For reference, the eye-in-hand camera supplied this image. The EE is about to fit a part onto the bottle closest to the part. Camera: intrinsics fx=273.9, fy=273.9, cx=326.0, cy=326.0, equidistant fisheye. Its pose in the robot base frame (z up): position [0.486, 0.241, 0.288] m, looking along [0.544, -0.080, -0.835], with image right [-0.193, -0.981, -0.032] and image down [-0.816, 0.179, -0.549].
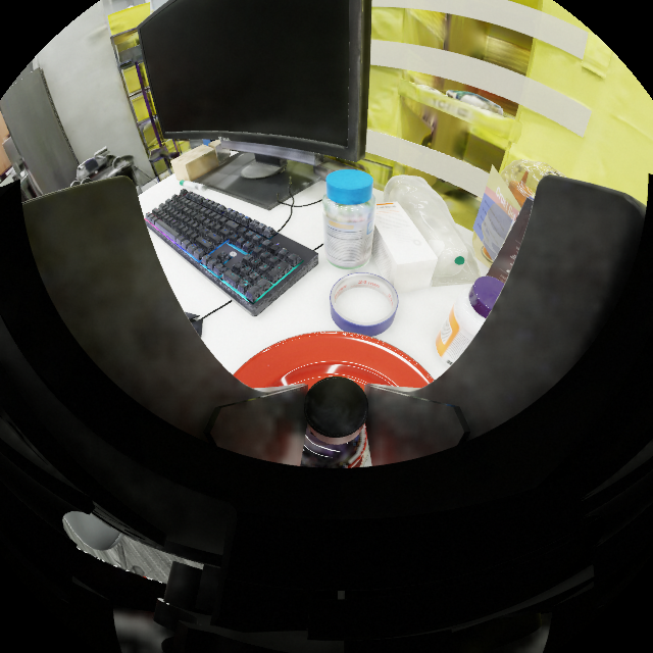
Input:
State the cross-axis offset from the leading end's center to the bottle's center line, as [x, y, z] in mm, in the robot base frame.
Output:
[4.4, 7.4, 0.0]

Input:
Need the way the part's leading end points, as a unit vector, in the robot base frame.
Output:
[0.02, 0.00, -1.00]

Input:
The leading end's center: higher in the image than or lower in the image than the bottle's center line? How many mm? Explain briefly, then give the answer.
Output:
Leading end at (336, 416), bottle at (321, 423)
Gap along the axis ≈ 26.0 mm
Pushed straight on, it lands at (336, 428)
Its miss has a component of 4.9 px toward the bottom of the picture
Scale that way ≈ 1.72 px/mm
Offset = 4.9 / 1.72 = 2.8 mm
Answer: 2.8 mm lower

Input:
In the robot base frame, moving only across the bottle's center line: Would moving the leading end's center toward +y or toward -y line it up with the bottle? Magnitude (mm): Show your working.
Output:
Move to the right ≈ -8.1 mm, along [-0.19, -0.98, 0.00]
Move toward the bottom of the picture ≈ -2.9 mm, along [-0.98, 0.19, 0.00]
y: -8.1 × -0.98 + -2.9 × 0.19 = 7.4 mm
Answer: 7.4 mm +y

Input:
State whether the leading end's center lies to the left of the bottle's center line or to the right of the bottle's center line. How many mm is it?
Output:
8.1 mm right

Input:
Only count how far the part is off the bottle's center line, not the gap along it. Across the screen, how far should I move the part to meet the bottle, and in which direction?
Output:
8.1 mm to the left

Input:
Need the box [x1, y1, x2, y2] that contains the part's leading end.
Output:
[307, 390, 365, 444]

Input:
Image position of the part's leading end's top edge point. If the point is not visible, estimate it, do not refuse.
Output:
(335, 389)

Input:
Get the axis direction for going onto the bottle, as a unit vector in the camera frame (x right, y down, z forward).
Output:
[0.03, 0.55, 0.83]

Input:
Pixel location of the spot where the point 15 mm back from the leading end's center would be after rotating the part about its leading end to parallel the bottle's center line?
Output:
(336, 407)
